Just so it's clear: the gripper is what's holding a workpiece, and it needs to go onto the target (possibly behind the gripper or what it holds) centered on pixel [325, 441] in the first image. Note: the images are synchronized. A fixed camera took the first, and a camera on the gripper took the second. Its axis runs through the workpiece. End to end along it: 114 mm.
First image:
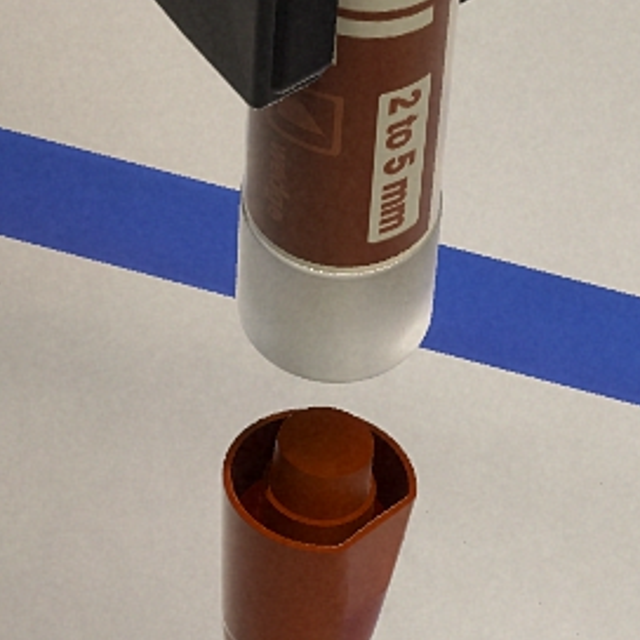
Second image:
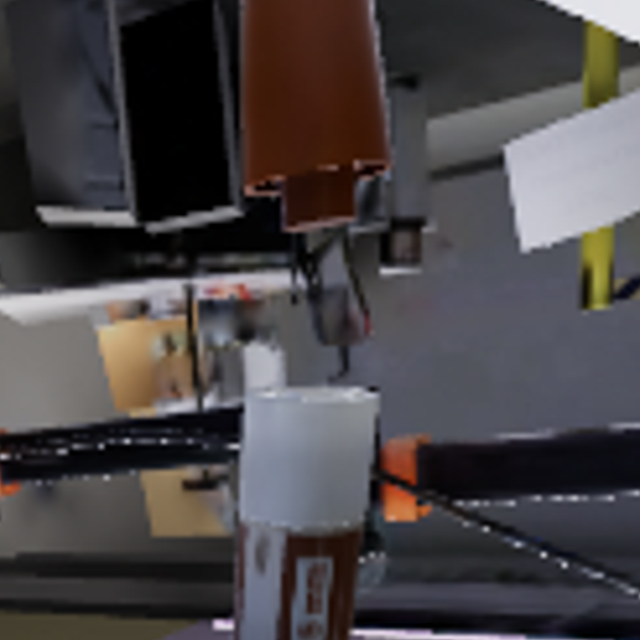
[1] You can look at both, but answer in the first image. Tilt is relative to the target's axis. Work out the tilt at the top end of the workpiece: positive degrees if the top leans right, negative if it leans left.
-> -3°
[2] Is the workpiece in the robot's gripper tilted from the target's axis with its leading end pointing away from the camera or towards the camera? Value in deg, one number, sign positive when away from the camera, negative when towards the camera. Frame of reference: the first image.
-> 9
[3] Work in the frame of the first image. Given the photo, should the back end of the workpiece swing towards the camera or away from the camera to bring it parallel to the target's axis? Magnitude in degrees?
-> 9° away
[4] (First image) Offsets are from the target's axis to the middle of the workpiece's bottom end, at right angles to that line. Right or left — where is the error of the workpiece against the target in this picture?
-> Left
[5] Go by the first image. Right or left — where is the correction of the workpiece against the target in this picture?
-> Right
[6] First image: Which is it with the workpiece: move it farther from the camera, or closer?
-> Move it farther from the camera, 2.3 mm.
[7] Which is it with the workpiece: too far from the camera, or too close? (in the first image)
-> Too close to the camera, 2.3 mm.
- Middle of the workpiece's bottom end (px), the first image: [333, 305]
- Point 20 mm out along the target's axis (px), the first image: [350, 291]
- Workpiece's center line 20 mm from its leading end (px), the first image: [343, 170]
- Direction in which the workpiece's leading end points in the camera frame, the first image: [-0.07, 0.53, 0.84]
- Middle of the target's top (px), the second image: [320, 224]
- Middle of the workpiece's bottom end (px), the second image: [311, 391]
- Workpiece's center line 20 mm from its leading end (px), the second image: [299, 538]
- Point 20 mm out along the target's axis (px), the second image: [331, 388]
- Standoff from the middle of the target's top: 20.1 mm
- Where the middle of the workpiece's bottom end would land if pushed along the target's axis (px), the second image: [299, 228]
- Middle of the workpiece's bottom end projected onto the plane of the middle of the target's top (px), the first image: [310, 456]
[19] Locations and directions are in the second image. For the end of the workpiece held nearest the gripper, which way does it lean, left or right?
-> left
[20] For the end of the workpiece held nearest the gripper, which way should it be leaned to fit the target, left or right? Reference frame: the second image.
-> right
